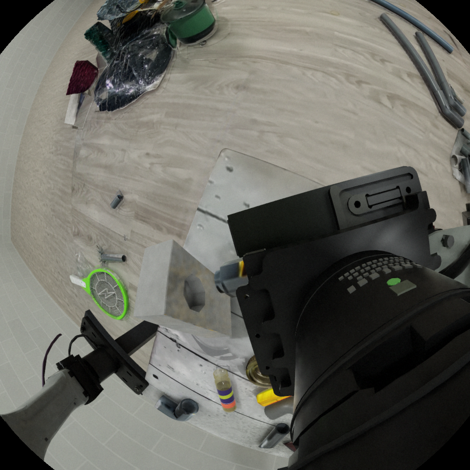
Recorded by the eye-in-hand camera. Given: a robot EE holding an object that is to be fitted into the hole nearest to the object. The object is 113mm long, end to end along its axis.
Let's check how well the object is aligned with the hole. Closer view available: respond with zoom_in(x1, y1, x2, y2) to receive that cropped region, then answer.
zoom_in(140, 230, 260, 350)
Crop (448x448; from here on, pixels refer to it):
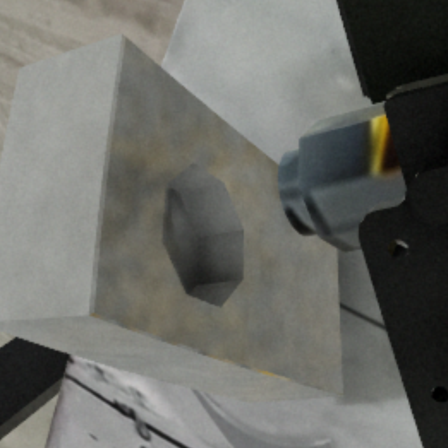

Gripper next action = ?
Move the object 5.6 mm down in the image and 20.0 mm closer to the camera. Then guide it straight in.

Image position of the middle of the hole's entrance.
[206, 235]

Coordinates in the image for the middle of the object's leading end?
[299, 193]

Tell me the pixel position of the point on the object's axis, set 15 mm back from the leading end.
[358, 180]

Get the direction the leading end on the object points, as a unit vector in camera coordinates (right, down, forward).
[-0.91, 0.28, 0.29]

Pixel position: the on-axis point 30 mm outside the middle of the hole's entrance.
[329, 212]

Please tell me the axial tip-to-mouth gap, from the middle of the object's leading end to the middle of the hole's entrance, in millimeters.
15.4

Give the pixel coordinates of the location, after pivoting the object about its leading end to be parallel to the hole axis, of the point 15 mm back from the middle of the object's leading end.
[358, 180]

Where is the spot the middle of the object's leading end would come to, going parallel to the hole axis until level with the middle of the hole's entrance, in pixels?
[243, 204]

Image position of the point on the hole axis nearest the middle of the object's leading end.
[267, 224]
